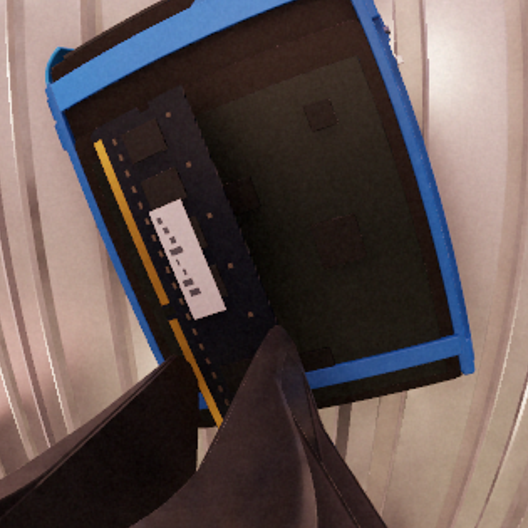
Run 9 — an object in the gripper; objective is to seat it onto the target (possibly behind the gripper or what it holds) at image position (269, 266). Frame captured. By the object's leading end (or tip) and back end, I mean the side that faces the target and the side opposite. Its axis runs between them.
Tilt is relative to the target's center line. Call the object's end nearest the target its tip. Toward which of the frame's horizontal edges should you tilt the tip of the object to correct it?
Toward the top edge

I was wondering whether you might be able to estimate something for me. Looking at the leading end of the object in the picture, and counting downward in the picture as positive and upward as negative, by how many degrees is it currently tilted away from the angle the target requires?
+3°

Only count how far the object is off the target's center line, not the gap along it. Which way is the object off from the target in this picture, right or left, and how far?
Left, 8.6 mm

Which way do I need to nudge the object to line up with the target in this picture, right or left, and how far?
Right, 8.6 mm

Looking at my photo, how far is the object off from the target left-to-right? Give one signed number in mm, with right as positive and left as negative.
-8.6 mm

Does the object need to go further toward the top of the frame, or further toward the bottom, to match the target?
Further toward the top

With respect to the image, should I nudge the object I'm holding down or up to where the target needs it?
up

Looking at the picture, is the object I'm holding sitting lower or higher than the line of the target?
lower

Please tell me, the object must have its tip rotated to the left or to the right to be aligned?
To the right.

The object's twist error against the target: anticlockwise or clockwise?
The twist error is anticlockwise.

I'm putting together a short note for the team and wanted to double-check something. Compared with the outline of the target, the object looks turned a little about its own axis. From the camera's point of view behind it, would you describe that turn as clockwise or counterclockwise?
Counterclockwise

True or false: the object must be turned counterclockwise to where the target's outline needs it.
False
